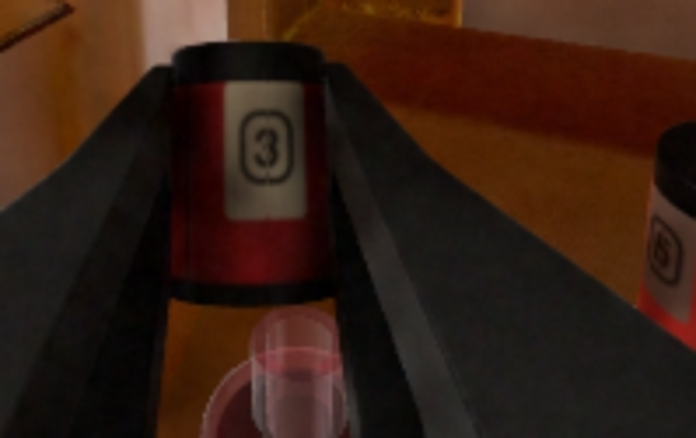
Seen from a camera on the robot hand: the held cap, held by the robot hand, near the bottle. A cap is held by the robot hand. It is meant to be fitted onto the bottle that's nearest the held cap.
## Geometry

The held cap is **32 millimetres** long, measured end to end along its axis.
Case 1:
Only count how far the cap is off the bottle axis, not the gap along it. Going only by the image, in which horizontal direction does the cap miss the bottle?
Leftward
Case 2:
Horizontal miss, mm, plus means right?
-6.2 mm
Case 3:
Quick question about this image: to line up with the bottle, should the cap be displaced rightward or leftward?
It should be displaced rightward.
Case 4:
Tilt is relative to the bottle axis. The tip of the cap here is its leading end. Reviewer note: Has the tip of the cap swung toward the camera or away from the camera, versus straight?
The tip has swung 33° toward the camera.
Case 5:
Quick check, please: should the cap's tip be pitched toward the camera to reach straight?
No
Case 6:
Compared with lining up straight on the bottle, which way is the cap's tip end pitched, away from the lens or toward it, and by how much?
Toward the lens, 33°
